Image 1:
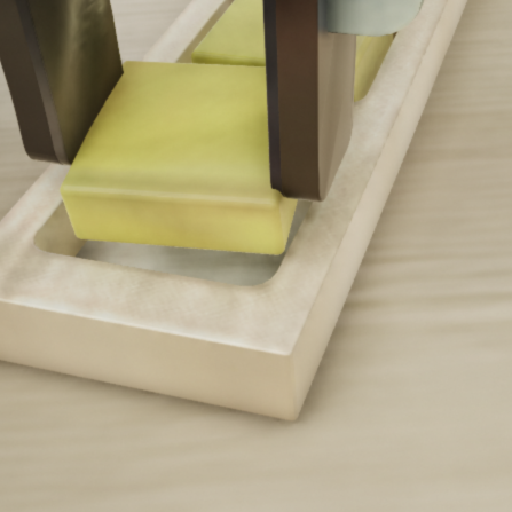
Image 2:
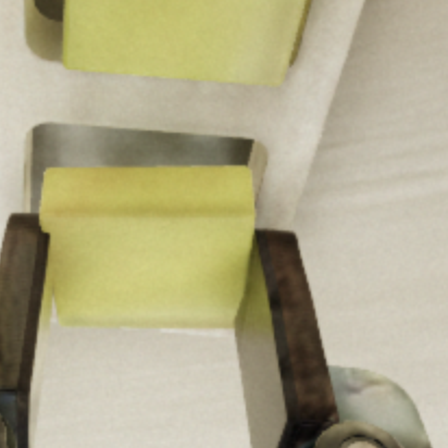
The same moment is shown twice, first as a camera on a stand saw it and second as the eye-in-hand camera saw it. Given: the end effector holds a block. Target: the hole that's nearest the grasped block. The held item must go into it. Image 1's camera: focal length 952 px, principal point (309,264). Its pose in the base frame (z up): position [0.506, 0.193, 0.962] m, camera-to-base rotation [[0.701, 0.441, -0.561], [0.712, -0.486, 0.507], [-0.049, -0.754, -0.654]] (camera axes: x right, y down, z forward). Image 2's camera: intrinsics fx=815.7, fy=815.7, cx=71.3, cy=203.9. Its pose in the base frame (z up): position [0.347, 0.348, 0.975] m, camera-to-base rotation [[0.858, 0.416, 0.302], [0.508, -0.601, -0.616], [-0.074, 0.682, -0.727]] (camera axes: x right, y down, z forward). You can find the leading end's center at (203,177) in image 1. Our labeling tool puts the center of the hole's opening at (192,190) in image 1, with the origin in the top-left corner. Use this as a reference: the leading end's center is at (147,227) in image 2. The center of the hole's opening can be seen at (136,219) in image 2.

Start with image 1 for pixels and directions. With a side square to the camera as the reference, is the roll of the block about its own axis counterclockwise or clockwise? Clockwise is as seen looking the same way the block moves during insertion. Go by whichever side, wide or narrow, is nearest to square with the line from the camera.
clockwise

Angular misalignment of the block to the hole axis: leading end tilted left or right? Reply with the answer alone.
right

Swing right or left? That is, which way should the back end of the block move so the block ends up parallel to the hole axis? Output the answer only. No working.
right

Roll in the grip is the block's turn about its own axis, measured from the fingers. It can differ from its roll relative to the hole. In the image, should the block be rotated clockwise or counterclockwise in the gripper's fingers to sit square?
clockwise

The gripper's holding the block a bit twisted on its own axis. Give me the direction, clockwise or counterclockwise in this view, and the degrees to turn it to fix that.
Clockwise, 6°

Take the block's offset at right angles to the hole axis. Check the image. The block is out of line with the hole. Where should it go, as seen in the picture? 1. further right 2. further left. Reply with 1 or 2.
2

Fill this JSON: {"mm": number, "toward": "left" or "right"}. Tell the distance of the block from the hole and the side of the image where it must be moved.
{"mm": 2.1, "toward": "left"}

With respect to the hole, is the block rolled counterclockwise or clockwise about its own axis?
counterclockwise

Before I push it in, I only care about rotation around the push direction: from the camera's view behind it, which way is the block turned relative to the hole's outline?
Counterclockwise

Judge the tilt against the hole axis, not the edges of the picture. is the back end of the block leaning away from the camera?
no

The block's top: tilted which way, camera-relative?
Toward the camera.
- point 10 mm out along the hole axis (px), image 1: (184,138)
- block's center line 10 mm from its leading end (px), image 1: (193,129)
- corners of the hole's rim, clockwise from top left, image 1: (133,112), (343,139), (268,290), (23,247)
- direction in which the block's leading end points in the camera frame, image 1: [0.07, 0.67, 0.74]
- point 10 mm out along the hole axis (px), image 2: (135,260)
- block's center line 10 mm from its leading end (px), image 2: (147,274)
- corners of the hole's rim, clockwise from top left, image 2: (23,120), (273,140), (229,301), (23,283)
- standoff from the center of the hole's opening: 2.4 mm
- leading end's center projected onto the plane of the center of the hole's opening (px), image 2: (147,217)
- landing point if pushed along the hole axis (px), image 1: (205,189)

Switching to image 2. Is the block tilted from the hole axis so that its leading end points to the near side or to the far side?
near side

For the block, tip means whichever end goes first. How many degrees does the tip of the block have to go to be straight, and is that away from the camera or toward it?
7°, away from the camera
